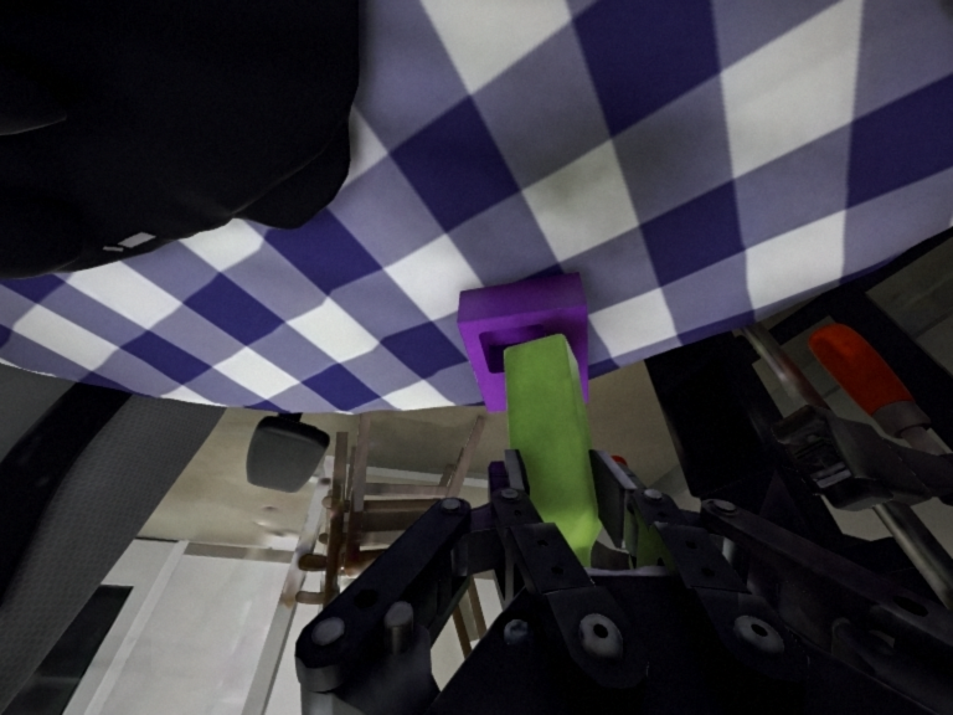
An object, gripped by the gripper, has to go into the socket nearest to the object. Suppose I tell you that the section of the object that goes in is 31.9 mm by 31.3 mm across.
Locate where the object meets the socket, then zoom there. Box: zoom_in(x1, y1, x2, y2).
zoom_in(340, 240, 740, 640)
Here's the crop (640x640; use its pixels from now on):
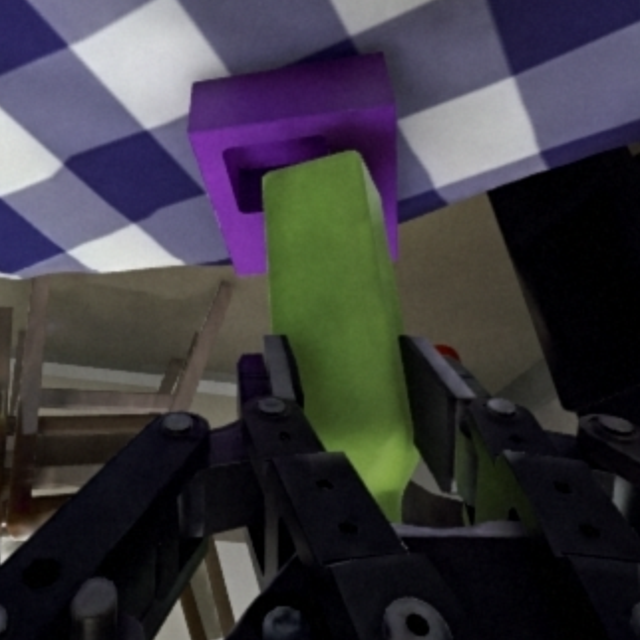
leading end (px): (321, 181)
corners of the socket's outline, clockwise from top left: (219, 148), (326, 134), (335, 203), (239, 214)
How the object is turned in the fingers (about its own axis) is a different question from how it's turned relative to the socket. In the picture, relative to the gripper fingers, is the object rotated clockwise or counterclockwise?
It's rotated counterclockwise.
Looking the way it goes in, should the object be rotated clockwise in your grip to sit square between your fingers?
Yes
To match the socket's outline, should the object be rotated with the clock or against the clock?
with
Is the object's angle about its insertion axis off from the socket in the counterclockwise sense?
Yes.
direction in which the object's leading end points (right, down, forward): [-0.02, -0.85, 0.52]
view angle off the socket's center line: 46 degrees
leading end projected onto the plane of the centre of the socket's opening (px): (319, 167)
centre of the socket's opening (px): (280, 177)
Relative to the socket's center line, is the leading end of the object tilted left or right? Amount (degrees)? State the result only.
left, 1 degree
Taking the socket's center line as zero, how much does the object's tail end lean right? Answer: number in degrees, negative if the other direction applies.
1
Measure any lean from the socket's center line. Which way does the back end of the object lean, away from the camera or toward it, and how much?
Away from the camera, 11 degrees.
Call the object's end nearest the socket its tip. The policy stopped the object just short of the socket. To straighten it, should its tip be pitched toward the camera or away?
Its tip should be pitched away from the camera.
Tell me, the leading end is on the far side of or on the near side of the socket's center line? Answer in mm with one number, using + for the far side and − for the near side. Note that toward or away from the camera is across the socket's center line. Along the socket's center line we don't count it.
-3
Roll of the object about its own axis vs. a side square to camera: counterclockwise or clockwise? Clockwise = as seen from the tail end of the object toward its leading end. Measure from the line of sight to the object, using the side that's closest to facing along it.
counterclockwise
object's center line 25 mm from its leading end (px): (330, 250)
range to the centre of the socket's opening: 20.8 cm
